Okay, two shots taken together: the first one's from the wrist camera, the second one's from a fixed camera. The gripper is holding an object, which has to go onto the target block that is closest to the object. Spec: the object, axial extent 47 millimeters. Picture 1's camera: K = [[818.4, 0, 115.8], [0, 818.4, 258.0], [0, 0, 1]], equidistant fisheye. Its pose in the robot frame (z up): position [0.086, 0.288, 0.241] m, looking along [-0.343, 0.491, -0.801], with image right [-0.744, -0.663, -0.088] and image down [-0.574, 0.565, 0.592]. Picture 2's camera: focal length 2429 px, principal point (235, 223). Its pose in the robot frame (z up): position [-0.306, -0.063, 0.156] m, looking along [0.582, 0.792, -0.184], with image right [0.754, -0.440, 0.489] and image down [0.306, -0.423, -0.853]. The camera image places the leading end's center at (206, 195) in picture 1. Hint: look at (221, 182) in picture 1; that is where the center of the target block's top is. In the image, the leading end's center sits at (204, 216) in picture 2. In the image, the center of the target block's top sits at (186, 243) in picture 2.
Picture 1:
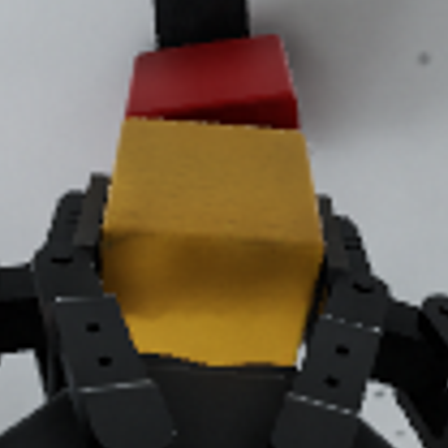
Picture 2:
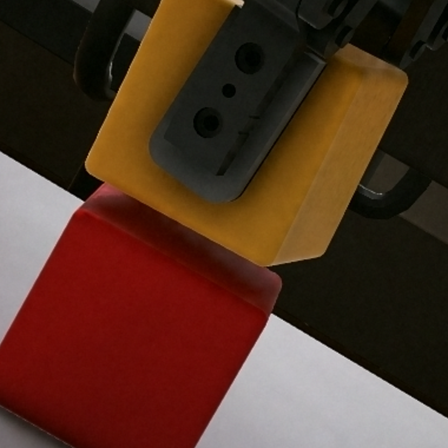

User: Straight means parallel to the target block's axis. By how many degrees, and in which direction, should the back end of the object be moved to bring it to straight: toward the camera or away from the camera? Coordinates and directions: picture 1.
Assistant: 4°, toward the camera

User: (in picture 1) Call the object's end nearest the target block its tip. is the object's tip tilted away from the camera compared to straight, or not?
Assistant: no

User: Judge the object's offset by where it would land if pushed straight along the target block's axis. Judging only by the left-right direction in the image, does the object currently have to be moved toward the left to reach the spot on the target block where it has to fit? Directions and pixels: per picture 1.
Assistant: No

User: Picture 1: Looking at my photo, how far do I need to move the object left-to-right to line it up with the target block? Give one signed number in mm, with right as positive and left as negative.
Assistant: +4.0 mm

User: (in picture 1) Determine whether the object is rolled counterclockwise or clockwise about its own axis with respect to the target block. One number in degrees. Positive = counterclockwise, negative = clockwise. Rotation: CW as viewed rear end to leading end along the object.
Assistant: -13

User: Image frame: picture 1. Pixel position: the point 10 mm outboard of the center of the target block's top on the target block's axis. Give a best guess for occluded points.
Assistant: (221, 202)

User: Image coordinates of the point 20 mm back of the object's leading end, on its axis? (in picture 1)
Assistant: (206, 242)

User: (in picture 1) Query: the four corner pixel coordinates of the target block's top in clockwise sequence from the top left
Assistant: (121, 119), (295, 95), (310, 242), (154, 260)

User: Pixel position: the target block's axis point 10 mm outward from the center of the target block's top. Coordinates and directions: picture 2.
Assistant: (208, 204)

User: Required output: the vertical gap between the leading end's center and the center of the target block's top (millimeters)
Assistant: 6.5

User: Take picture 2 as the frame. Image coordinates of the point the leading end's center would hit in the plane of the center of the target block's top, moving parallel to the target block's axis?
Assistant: (190, 241)

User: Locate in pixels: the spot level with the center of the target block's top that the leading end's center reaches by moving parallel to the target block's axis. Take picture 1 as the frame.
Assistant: (206, 183)
